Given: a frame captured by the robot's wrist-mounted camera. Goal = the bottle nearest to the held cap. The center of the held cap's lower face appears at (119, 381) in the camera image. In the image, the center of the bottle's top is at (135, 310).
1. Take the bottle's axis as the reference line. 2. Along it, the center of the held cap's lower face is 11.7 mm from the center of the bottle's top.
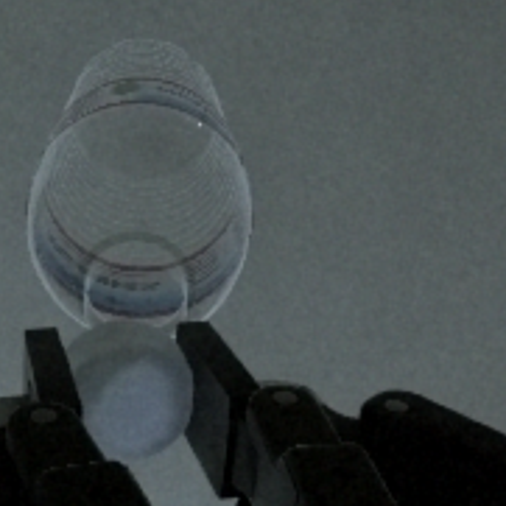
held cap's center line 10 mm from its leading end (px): (129, 403)
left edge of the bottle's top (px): (82, 307)
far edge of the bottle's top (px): (132, 355)
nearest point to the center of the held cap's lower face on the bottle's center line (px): (134, 337)
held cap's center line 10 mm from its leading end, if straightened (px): (117, 408)
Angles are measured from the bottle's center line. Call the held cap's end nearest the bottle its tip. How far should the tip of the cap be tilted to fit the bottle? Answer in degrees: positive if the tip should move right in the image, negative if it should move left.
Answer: +13°
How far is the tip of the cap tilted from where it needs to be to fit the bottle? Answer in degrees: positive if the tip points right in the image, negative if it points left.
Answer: -13°
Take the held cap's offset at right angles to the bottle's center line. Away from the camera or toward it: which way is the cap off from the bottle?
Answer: away
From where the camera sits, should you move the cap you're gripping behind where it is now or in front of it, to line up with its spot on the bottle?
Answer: In front
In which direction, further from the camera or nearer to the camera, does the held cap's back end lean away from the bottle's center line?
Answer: nearer
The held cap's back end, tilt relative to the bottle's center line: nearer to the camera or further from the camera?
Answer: nearer
